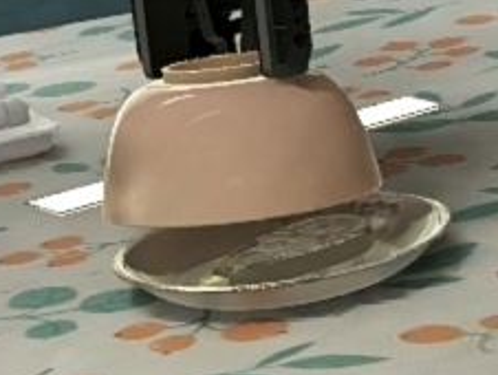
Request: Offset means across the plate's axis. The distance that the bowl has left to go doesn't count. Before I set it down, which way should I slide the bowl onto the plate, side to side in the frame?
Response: Right

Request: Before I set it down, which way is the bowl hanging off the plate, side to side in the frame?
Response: Left

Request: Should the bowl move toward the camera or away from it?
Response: toward

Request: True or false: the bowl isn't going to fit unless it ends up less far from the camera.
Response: True

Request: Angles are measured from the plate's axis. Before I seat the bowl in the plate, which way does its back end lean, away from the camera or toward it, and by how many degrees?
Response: Away from the camera, by 6 degrees.

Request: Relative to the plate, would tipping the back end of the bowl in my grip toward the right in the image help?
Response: No

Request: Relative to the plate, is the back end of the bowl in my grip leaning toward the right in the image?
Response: Yes
